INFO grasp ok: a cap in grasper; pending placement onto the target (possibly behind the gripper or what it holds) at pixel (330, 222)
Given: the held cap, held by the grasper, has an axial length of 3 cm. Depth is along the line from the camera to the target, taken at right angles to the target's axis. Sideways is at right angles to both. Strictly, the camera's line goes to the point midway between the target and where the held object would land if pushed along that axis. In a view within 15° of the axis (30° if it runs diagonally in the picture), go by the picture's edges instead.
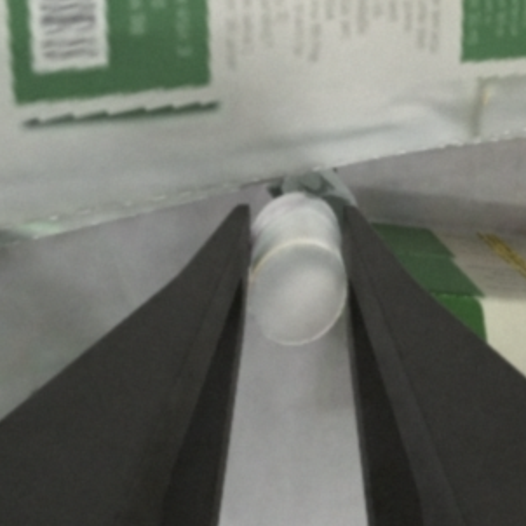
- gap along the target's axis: 0.39 cm
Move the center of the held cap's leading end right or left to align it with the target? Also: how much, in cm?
right, 0.97 cm
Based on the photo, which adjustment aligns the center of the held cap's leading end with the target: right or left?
right
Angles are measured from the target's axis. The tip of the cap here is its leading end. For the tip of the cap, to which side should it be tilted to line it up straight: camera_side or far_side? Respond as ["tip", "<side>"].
["tip", "camera_side"]
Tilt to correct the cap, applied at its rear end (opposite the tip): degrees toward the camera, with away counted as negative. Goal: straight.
-13°
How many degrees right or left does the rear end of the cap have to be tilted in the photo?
5° right.
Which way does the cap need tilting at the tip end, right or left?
Left
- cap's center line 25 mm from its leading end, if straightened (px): (319, 303)
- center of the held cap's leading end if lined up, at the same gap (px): (334, 230)
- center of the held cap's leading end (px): (294, 235)
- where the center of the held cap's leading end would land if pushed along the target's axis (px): (290, 227)
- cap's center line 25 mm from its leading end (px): (297, 282)
